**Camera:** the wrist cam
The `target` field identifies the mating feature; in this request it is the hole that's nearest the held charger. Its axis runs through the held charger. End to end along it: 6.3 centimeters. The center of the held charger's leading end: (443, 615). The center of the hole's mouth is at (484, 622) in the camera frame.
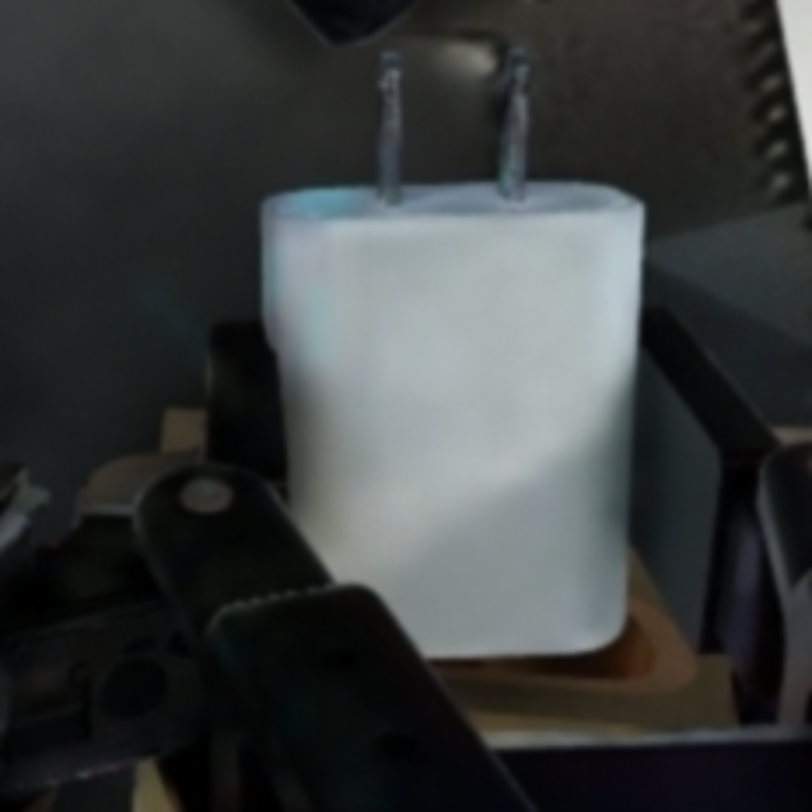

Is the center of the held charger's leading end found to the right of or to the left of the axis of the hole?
left

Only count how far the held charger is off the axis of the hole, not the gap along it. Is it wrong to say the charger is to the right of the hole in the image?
Yes

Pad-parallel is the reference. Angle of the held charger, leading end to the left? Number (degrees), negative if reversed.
0

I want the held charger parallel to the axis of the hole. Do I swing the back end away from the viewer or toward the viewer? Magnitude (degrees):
1 deg toward

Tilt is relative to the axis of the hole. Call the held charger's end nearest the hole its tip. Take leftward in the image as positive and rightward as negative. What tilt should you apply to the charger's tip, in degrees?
8°

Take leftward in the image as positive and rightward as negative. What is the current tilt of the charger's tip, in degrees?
-8°

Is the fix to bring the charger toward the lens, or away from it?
Away from the lens, 10.5 mm.

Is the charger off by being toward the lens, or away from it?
Toward the lens, 10.5 mm.
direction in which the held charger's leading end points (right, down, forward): [0.03, 0.97, 0.26]
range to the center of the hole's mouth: 18.5 cm
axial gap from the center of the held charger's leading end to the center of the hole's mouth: 4.7 mm
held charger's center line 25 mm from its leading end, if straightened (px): (477, 406)
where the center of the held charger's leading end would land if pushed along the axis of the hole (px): (436, 652)
